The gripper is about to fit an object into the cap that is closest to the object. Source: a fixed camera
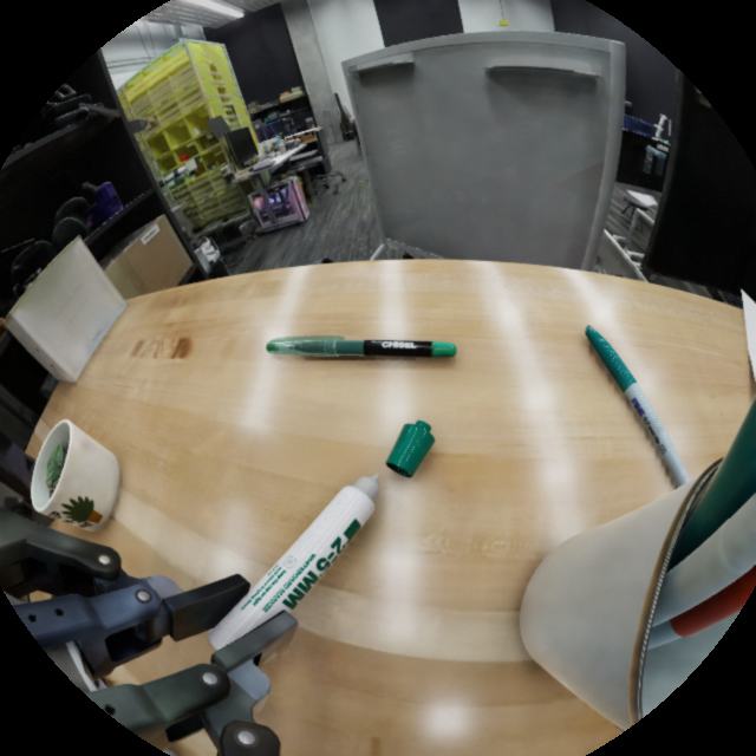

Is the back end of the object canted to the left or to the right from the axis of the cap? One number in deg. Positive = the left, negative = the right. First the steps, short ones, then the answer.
Leading end at (377,474)
50 mm back along its center line: (311,555)
If it were straight, that would be at (322,562)
The difference has a component of 10.9 px to the left
At about 2.3 px/mm, that's 10.9 / 2.3 = 4.7 mm
Its back end leans asin(4.7 / 50) = 5° that way, so its leading end points to the right
So: 5
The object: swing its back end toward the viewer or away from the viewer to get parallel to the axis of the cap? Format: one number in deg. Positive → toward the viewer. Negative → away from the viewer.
-17
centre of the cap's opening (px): (398,470)
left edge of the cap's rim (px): (386,463)
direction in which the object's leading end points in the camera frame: [0.54, -0.52, 0.66]
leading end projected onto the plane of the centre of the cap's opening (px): (384,463)
